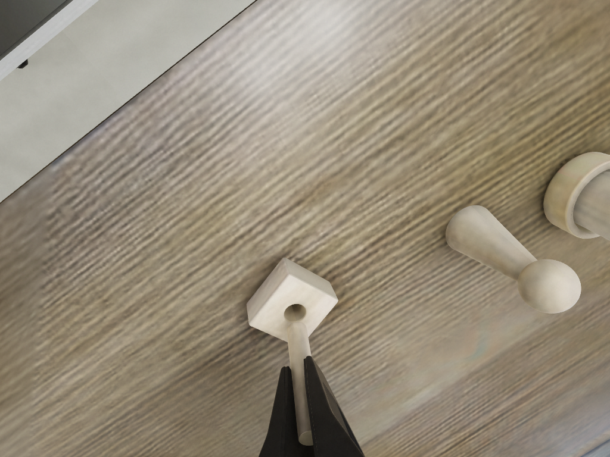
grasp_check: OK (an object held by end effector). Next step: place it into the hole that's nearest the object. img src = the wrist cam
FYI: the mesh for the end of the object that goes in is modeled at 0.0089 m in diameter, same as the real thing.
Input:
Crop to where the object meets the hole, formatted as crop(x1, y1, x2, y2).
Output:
crop(230, 270, 360, 400)
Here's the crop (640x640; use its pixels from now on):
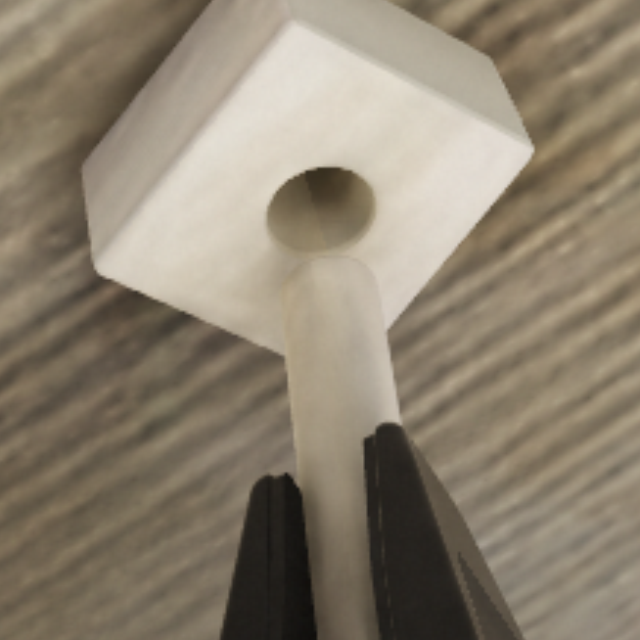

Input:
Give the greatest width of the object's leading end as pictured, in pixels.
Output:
99 px

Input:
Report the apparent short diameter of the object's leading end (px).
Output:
70 px

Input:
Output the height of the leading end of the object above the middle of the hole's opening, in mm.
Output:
3.5 mm

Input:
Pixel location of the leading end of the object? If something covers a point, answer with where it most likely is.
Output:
(328, 287)

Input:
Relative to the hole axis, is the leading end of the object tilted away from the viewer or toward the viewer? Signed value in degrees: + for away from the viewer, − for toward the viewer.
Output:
-5

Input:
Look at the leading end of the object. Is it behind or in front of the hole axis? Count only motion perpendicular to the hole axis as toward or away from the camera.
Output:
Behind

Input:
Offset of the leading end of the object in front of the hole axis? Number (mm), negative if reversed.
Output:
-5.1

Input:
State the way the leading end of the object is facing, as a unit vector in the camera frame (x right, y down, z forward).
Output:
[-0.13, -0.52, 0.84]

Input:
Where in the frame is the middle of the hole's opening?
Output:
(321, 215)

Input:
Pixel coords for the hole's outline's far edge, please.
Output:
(333, 256)

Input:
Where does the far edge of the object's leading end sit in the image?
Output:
(338, 321)

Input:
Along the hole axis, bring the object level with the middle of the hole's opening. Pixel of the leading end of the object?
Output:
(320, 262)

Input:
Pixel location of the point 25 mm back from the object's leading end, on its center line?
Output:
(364, 526)

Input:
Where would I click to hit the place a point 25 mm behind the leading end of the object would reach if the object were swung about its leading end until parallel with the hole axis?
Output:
(390, 501)
